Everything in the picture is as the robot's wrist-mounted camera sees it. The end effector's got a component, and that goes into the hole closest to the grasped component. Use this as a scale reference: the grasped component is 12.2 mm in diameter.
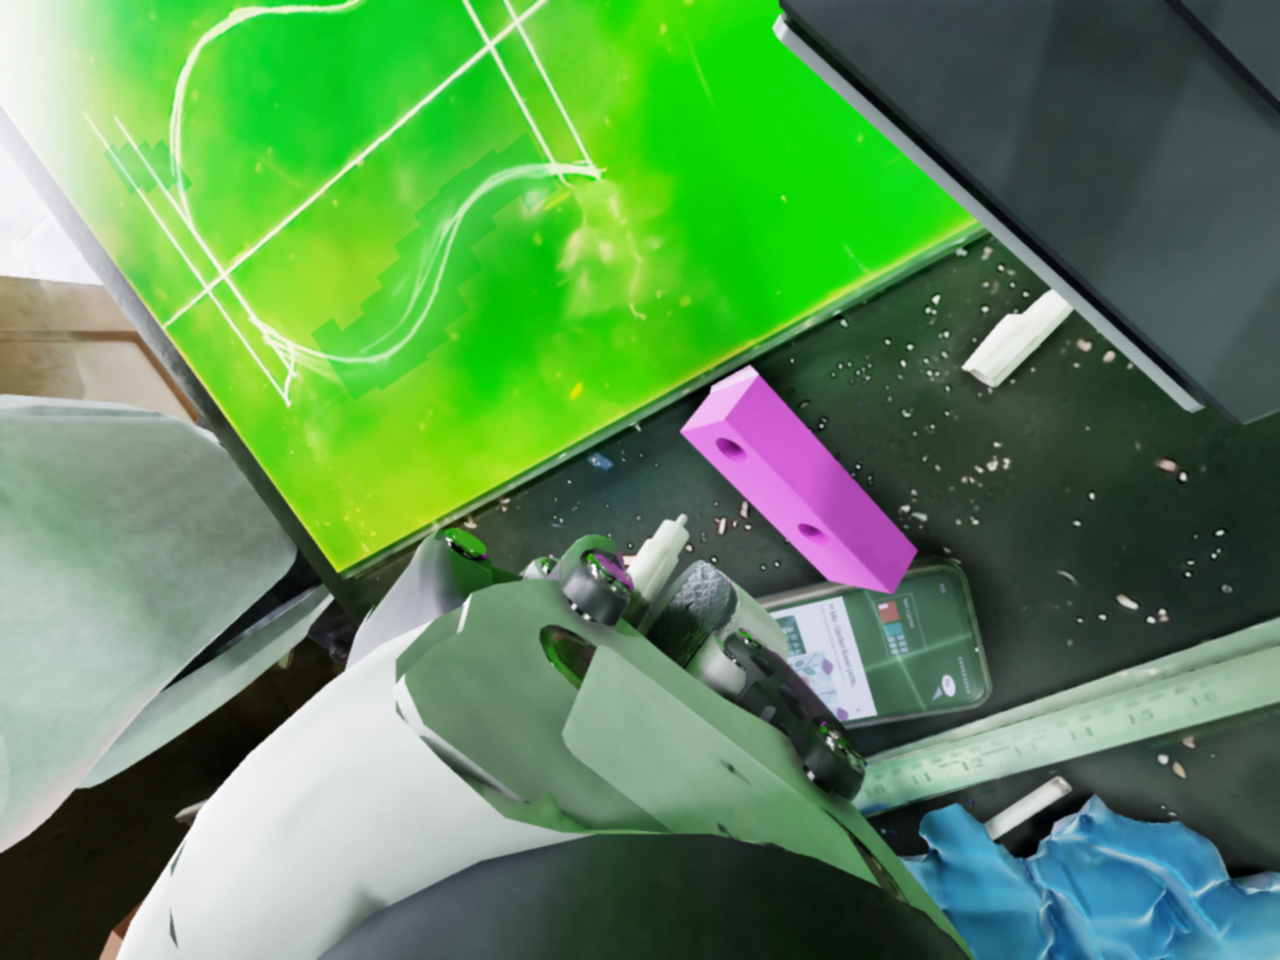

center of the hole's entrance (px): x=732, y=451
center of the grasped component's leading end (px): x=685, y=515
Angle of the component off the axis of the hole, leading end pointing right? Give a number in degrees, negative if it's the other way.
-4
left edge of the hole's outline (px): x=716, y=439
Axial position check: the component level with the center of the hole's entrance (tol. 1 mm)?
no
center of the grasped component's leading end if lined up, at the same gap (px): x=685, y=513
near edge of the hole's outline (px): x=737, y=444
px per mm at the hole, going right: 2.9
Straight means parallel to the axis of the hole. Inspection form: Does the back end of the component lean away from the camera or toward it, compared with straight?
The back end leans 8° toward the camera.
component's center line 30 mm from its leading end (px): x=637, y=589
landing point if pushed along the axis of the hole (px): x=731, y=453
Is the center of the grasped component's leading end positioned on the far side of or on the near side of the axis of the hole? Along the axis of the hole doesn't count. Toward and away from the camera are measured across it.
far side
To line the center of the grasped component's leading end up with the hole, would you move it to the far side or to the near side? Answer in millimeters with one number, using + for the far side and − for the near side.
-2.2
